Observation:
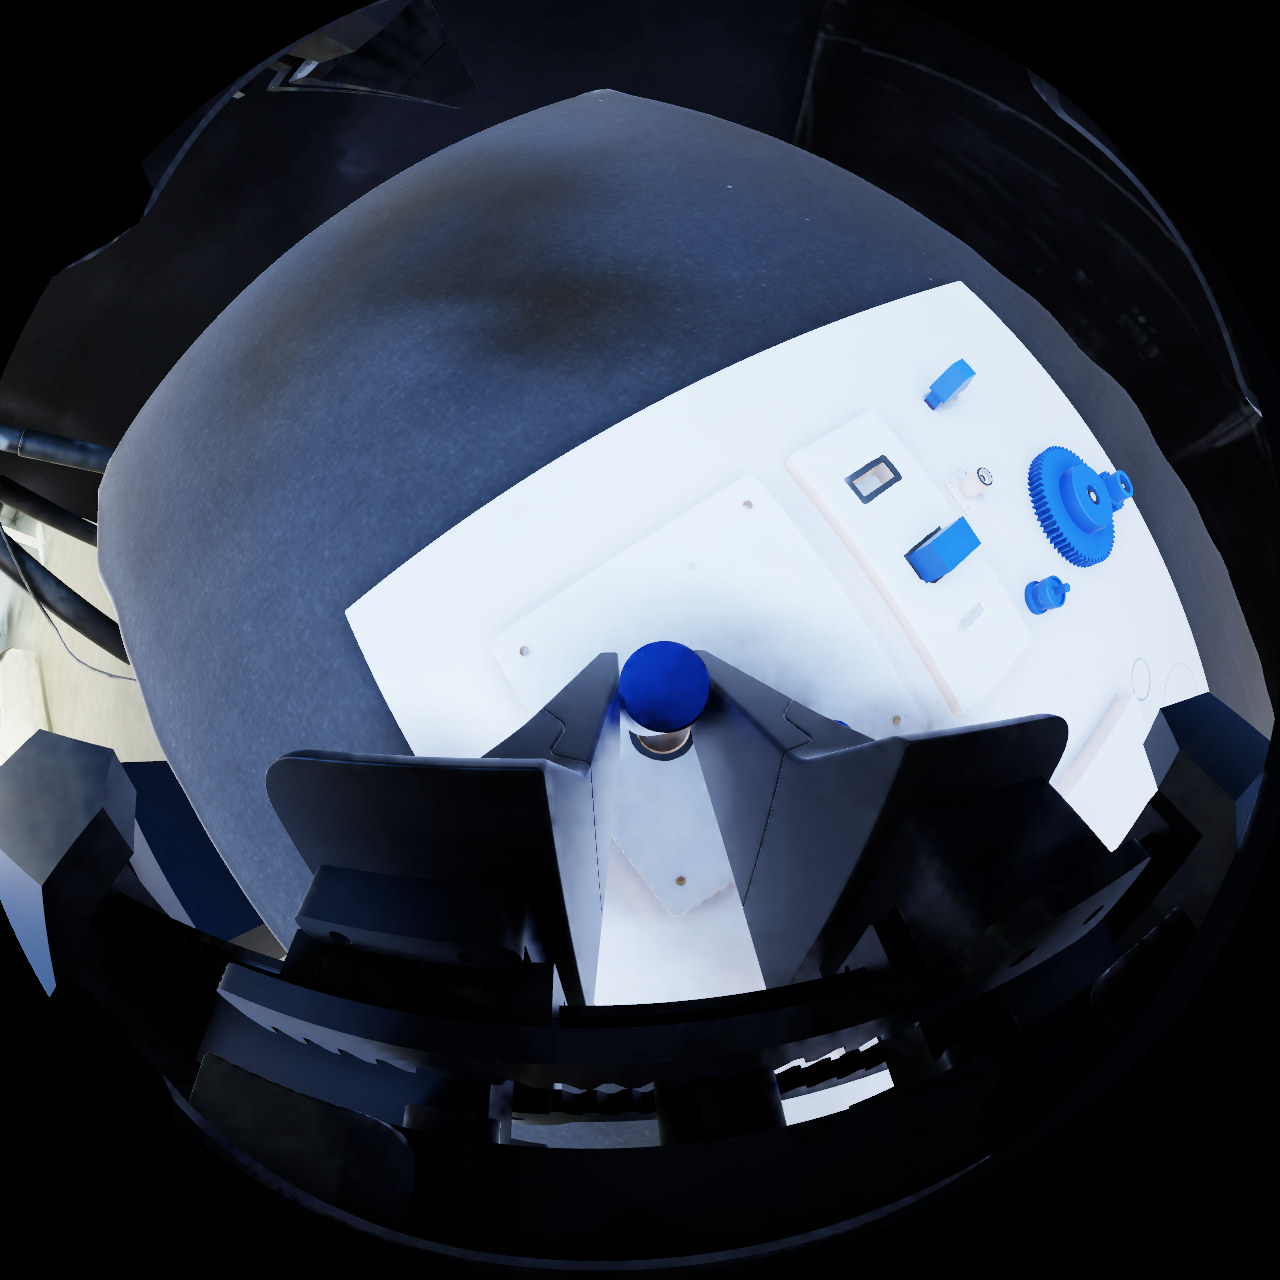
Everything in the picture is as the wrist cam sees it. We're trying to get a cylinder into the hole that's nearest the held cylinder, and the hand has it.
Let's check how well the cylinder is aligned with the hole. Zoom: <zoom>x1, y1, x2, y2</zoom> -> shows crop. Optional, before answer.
<zoom>570, 620, 740, 790</zoom>
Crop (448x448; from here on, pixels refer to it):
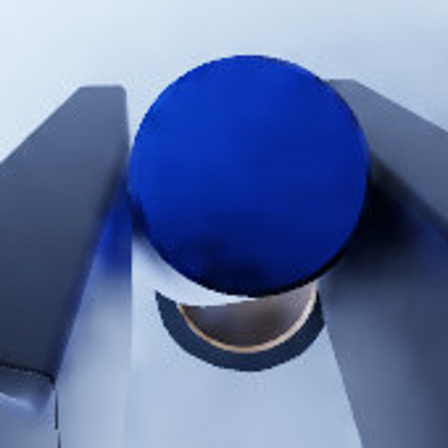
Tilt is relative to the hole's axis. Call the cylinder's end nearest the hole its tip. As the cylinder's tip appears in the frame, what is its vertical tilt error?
Tip tilted down
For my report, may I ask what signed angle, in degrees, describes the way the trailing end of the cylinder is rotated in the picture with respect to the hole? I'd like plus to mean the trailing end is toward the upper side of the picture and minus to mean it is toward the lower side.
+4.0°
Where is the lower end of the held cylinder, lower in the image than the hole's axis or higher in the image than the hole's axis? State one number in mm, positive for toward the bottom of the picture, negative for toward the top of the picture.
-6.1
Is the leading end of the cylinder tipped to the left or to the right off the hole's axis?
left
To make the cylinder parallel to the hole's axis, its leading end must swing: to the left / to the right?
right
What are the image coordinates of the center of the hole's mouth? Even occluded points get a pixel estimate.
(246, 281)
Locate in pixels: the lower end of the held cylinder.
(202, 229)
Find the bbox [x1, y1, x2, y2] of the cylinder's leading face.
[126, 153, 279, 305]
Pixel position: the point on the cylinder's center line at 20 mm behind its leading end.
(216, 212)
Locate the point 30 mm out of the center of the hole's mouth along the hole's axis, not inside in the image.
(255, 292)
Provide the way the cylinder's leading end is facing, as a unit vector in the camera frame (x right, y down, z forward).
[-0.05, 0.21, 0.98]
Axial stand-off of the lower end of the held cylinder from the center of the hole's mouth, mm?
Unclear from nearly end-on: probably 11 to 27 mm. A look from the side would help.
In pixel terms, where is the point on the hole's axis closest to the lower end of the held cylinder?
(250, 287)
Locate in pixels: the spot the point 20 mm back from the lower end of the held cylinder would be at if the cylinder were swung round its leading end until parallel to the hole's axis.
(201, 228)
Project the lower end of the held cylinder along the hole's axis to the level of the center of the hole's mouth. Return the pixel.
(203, 229)
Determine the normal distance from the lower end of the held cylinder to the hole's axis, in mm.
7.9
